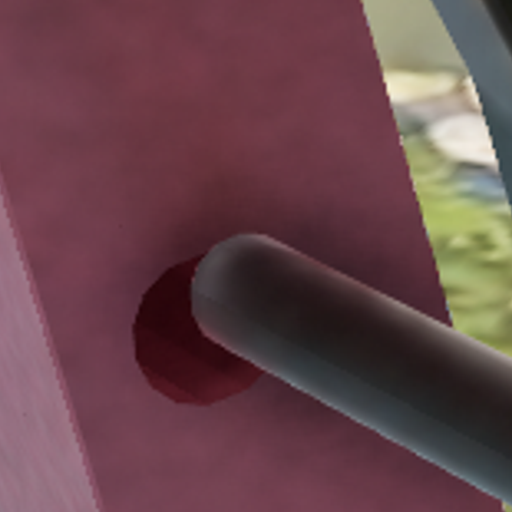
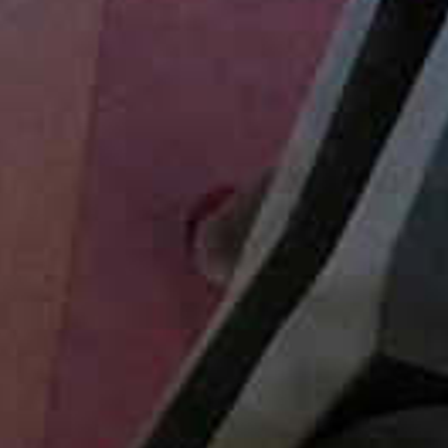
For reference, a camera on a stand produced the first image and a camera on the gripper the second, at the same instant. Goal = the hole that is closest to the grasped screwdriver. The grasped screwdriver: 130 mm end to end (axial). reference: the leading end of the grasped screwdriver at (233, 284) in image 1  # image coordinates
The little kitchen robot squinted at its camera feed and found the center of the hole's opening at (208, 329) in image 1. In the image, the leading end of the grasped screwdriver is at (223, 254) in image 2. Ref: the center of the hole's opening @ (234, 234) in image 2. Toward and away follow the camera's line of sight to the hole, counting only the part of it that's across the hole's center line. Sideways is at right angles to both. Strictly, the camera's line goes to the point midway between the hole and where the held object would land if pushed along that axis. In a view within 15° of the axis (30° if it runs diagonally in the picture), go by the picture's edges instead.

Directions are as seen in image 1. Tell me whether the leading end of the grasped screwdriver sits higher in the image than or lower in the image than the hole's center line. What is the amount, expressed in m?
0.003 m higher

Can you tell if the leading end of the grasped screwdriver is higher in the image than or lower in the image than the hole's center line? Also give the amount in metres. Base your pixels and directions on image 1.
0.003 m higher

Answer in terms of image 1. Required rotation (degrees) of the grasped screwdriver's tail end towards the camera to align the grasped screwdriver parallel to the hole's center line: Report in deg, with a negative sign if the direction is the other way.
+1

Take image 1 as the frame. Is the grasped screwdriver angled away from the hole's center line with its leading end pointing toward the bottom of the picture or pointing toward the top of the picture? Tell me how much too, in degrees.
0°
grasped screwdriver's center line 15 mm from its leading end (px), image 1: (354, 352)
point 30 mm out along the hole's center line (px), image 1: (450, 470)
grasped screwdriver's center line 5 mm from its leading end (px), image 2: (244, 236)
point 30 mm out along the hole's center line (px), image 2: (377, 127)
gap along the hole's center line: 0.002 m
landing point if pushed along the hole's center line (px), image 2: (215, 260)
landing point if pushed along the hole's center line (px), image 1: (219, 277)

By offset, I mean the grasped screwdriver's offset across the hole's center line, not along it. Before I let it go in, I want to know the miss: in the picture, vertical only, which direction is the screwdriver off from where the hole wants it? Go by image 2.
Down

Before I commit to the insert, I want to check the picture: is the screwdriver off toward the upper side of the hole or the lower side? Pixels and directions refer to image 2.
It's off toward the lower side in the picture.
